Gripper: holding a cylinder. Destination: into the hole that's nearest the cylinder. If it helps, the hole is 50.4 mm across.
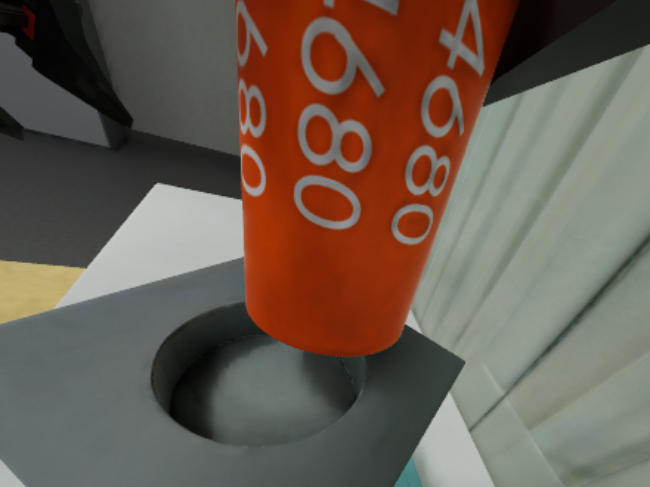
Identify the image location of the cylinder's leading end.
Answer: [330, 310]
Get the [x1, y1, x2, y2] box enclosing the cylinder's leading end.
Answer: [246, 277, 402, 358]
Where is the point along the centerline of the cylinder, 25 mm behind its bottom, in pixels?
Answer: [344, 226]
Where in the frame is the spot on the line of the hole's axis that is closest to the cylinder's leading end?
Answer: [273, 339]
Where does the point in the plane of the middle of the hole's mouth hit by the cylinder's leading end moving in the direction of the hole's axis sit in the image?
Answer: [327, 327]
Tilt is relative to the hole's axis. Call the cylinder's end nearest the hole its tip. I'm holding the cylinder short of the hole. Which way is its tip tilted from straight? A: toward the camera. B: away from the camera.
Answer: A
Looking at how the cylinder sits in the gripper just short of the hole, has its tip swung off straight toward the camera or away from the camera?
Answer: Its tip has swung 8° toward the camera.
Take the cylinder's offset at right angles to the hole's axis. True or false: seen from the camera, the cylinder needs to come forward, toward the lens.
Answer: True
